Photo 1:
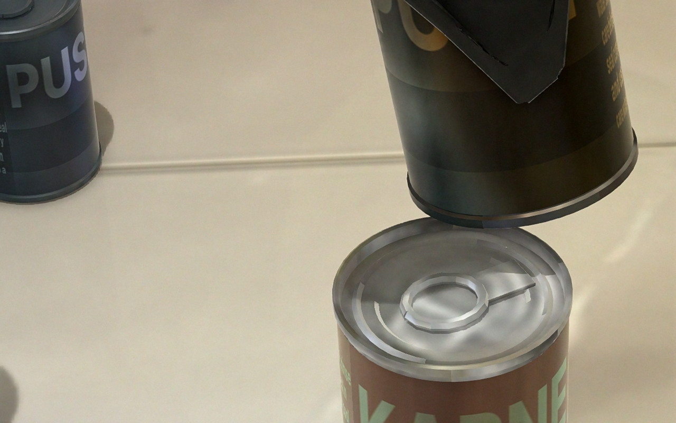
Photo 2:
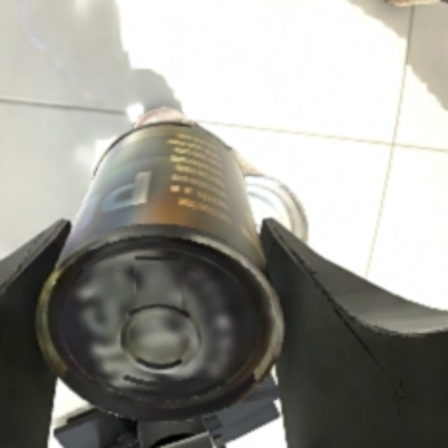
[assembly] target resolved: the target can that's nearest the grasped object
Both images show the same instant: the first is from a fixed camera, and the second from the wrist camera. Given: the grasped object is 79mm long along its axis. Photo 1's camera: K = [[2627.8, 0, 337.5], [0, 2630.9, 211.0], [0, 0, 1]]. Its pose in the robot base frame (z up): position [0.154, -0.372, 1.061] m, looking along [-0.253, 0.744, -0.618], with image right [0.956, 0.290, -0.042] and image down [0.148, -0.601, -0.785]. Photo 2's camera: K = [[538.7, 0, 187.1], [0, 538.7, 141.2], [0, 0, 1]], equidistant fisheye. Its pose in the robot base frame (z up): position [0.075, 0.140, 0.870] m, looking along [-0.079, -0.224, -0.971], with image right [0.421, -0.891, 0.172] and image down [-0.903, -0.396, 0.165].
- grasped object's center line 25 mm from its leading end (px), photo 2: [167, 228]
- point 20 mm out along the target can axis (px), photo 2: [259, 261]
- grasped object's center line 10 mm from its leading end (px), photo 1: [515, 130]
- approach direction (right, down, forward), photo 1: [0.04, 0.79, 0.62]
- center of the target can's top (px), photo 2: [243, 242]
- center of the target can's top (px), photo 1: [452, 288]
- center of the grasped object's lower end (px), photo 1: [523, 168]
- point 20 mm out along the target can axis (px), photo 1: [450, 218]
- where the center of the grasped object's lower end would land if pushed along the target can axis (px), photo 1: [523, 196]
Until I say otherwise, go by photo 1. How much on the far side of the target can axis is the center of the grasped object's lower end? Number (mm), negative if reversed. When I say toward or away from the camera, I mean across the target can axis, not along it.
33.0
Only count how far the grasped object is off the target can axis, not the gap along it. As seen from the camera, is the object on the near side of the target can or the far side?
far
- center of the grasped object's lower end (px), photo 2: [169, 195]
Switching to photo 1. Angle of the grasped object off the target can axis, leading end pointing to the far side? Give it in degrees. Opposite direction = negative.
-8
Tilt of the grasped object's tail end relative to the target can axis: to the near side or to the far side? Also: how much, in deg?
8° to the far side
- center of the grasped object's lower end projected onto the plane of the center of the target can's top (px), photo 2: [166, 189]
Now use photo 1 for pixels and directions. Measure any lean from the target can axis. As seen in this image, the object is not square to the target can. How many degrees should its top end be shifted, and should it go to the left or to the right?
10 degrees, to the right
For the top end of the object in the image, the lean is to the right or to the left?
left
